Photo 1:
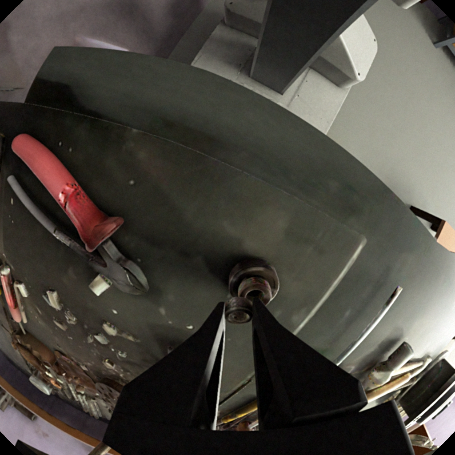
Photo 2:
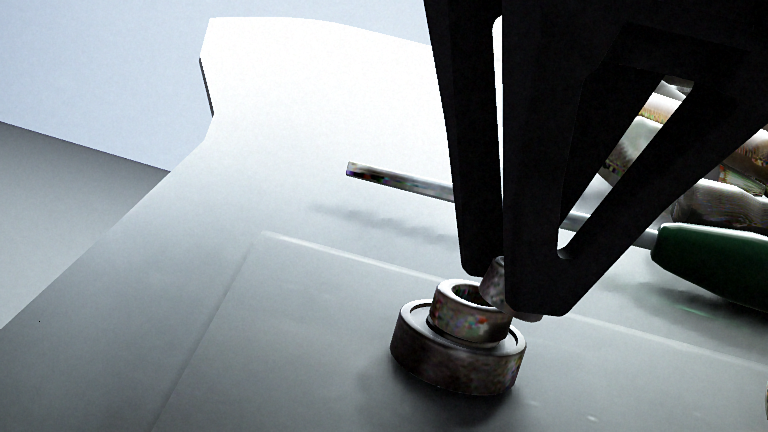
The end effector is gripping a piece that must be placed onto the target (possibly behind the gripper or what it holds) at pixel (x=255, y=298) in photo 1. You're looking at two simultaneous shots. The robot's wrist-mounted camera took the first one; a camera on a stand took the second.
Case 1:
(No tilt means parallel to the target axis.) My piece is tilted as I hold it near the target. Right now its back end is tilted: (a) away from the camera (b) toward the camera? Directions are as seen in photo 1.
a
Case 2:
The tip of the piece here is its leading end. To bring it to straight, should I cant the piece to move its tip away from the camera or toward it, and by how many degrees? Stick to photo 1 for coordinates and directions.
Tip away from the camera, 11°
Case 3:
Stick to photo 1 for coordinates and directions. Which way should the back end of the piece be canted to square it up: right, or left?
It should be canted right.
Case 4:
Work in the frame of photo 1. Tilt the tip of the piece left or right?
Left
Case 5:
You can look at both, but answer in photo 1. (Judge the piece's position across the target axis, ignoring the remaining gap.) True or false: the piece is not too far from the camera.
False
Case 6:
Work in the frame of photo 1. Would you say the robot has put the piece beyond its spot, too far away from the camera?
Yes
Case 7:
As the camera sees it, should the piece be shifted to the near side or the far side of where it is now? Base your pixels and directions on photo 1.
the near side
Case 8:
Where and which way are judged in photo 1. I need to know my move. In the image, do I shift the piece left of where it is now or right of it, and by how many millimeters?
Right of it, 9.6 mm
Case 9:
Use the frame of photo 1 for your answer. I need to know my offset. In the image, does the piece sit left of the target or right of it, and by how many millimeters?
Left of it, 9.6 mm
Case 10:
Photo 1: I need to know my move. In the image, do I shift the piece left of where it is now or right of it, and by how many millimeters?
Right of it, 9.6 mm
